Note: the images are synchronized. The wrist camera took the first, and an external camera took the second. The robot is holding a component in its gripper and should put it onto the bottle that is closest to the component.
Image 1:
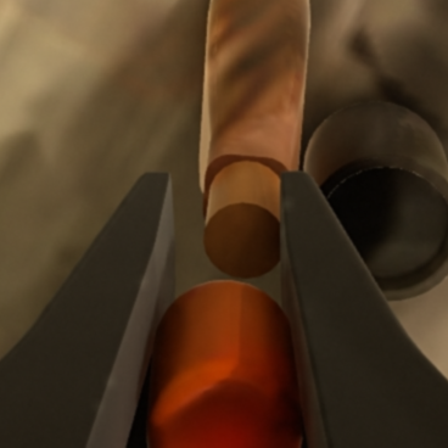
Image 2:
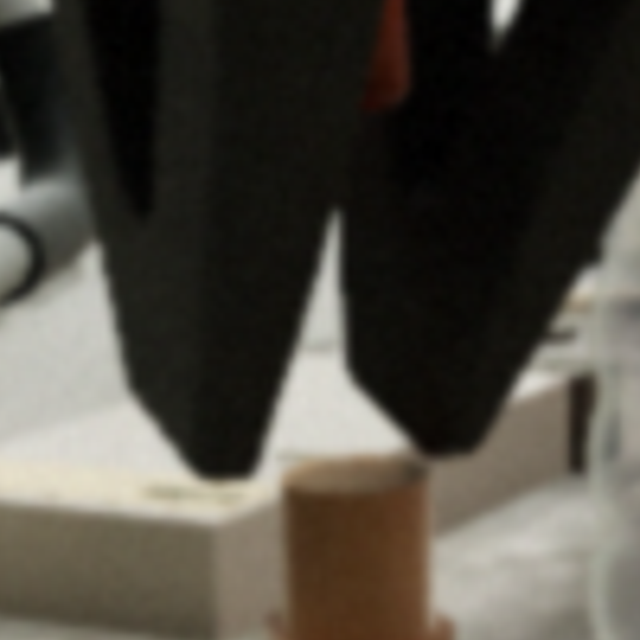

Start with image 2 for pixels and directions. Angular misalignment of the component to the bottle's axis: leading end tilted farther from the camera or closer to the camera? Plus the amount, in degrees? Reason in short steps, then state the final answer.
If it were straight, the component would be seen about 85° from end-on
It's seen about 92° from end-on
Its back end leans 92 - 85 = 7° farther from the camera, so its leading end points closer to the camera
Answer: 7° closer
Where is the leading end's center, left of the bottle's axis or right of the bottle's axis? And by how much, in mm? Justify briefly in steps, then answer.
Leading end at (306, 106), bottle at (355, 473)
Gap along the axis ≈ 22.3 mm
Pushed straight on, it lands at (316, 461)
Its miss has a component of 39.3 px left
Scale that way ≈ 16.18 px/mm
Offset = 39.3 / 16.18 = 2.4 mm
Answer: 2.4 mm left
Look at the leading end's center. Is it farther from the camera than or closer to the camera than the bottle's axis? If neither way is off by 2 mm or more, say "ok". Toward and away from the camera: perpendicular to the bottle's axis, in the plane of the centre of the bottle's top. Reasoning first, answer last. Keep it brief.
Image 2: leading end at (306, 106), bottle at (355, 473)
Image 1: leading end at (224, 343), bottle at (244, 240)
Let g be the gap along the axis, d the offset away from image 2's camera, and s the offset to the right in image 2
s ≈ -2.4 mm
In image 2 it looks 22.5 mm out along the axis: 0.97 g + 0.25 d = 22.5
In image 1 it looks 8.5 mm out along the axis: 0.53 g - 0.8 d + 0.28 s = 8.5
Solving: g = 22.3 mm, d = 3.3 mm
Answer: farther
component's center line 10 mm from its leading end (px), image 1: (224, 415)
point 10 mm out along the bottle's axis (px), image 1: (240, 297)
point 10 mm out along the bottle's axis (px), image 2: (351, 312)
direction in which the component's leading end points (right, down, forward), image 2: [0.02, 1.00, -0.06]
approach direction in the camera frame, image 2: [0.02, 1.00, 0.07]
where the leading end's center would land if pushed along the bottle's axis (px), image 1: (236, 206)
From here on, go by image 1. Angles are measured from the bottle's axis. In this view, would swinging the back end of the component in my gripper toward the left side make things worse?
No
